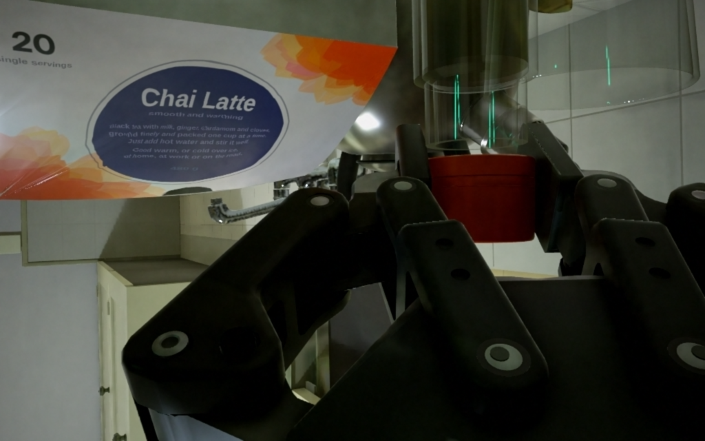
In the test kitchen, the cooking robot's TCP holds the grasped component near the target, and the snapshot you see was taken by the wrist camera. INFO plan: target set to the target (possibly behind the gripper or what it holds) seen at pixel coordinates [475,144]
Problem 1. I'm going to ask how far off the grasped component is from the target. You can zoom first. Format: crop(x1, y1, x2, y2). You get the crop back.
crop(370, 100, 570, 300)
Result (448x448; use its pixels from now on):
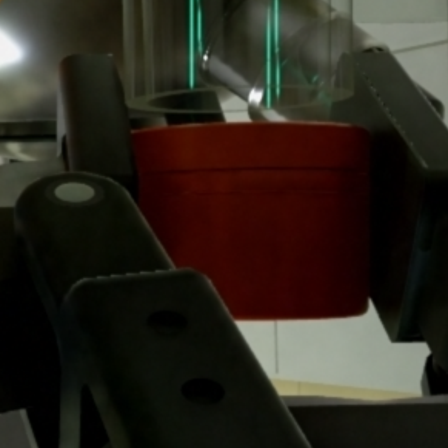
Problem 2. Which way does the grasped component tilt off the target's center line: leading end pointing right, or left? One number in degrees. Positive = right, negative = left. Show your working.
Leading end at (236, 134)
20 mm back along its center line: (238, 295)
If it were straight, that would be at (239, 295)
The difference has a component of 1.2 px left
At about 8.18 px/mm, that's 1.2 / 8.18 = 0.1 mm
Its tail end leans asin(0.1 / 20) = 0° that way
Answer: 0
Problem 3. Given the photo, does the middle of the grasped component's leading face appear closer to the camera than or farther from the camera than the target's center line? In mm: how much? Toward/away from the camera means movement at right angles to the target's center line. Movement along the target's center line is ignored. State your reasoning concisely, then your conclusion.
Leading end at (236, 134), target at (237, 99)
Gap along the axis ≈ 3.1 mm
Pushed straight on, it lands at (236, 110)
Its miss has a component of 10.1 px farther from the camera
Scale that way ≈ 0.95 px/mm
Offset = 10.1 / 0.95 = 10.6 mm
Answer: 10.6 mm farther
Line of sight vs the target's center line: 83 degrees
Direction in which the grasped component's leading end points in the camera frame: [-0.01, -1.00, -0.01]
